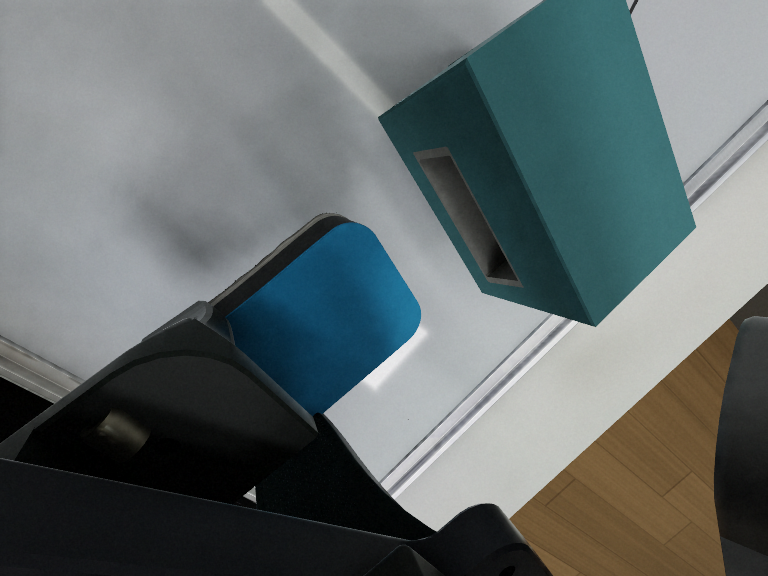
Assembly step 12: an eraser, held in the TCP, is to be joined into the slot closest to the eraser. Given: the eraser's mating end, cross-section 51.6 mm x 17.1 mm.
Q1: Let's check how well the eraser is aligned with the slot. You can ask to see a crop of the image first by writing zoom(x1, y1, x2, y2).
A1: zoom(190, 0, 640, 450)
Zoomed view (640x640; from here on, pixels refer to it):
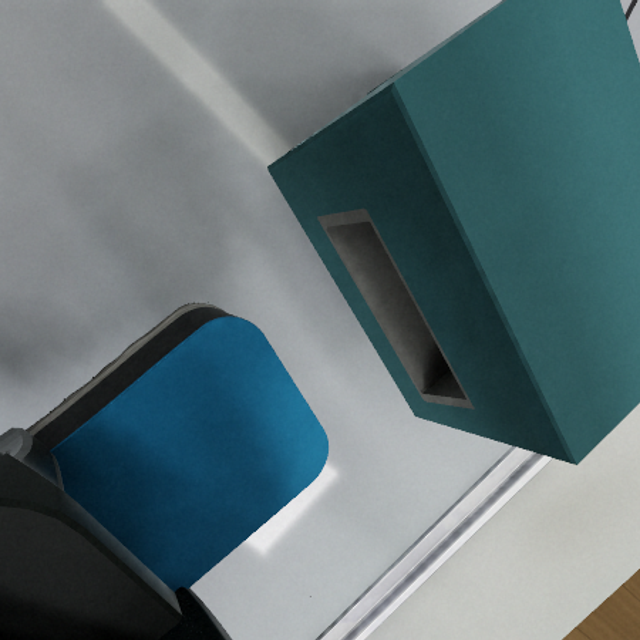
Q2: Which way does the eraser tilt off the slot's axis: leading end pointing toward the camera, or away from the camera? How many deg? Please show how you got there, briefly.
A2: Leading end at (281, 373)
50 mm back along its center line: (113, 512)
If it were straight, that would be at (112, 512)
The difference has a component of 0.7 px away from the camera
At about 0.7 px/mm, that's 0.7 / 0.7 = 1.0 mm
Its back end leans asin(1.0 / 50) = 1° that way, so its leading end points toward the camera
Answer: toward, 1°
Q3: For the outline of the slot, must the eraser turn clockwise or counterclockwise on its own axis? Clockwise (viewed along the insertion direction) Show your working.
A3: Across its leading end, its midline runs from (242, 312) to (316, 426)
Matched to the slot, that would run from (238, 311) to (321, 430)
So it's rolled about 10° clockwise
Answer: counterclockwise
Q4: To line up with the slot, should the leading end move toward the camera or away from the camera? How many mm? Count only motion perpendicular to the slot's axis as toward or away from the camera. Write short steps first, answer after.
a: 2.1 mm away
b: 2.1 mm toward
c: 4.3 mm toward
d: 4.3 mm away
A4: Leading end at (281, 373), slot at (397, 316)
Gap along the axis ≈ 33.5 mm
Pushed straight in, it lands at (382, 291)
Its miss has a component of 3.8 px toward the camera
Scale that way ≈ 1.84 px/mm
Offset = 3.8 / 1.84 = 2.1 mm
Answer: a
